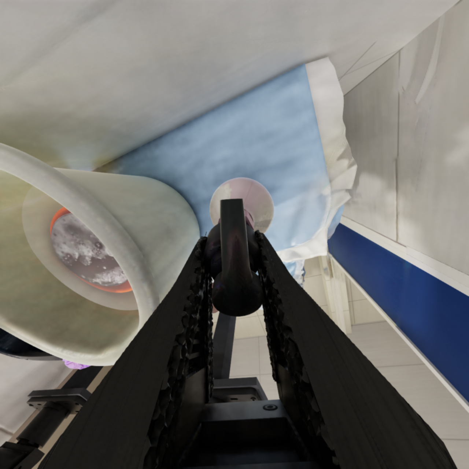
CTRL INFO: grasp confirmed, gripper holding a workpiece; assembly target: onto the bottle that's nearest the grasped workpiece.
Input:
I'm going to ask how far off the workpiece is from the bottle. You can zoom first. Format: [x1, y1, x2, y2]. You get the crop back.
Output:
[150, 120, 320, 290]
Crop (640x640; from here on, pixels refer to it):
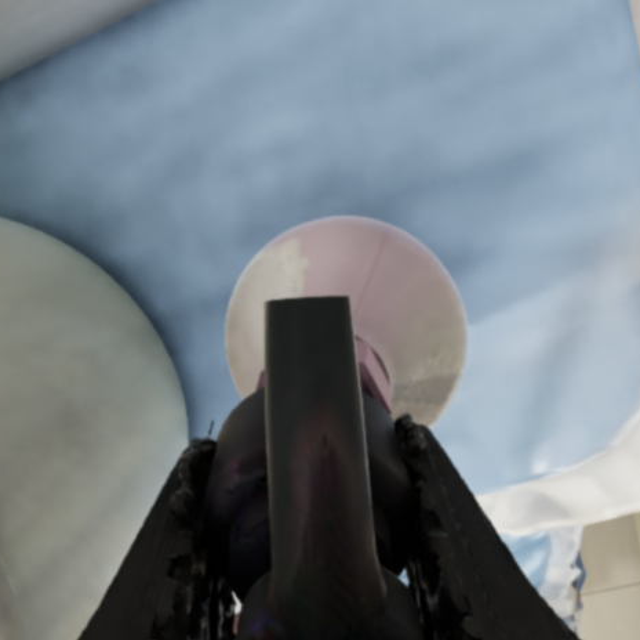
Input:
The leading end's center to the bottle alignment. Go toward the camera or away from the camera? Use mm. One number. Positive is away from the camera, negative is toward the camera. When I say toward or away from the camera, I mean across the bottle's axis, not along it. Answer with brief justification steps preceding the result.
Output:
Leading end at [310, 464], bottle at [318, 417]
Gap along the axis ≈ 11.1 mm
Pushed straight on, it lands at [317, 437]
Its miss has a component of 18.8 px away from the camera
Scale that way ≈ 5.18 px/mm
Offset = 18.8 / 5.18 = 3.6 mm
So: -3.6
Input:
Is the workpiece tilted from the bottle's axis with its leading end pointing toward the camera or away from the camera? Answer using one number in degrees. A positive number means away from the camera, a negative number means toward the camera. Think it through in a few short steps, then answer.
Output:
If it were straight, the workpiece would be seen about 27° from end-on
It's seen about 33° from end-on
Its tail end leans 33 - 27 = 6° away from the camera, so its leading end points toward the camera
So: -6
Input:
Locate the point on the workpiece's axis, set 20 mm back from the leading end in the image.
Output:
[311, 548]
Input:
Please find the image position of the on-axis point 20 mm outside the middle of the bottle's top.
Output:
[302, 468]
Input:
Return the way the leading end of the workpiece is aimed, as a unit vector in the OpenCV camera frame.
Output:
[-0.02, -0.50, 0.86]
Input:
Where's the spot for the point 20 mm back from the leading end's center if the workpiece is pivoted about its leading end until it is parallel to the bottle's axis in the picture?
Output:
[290, 532]
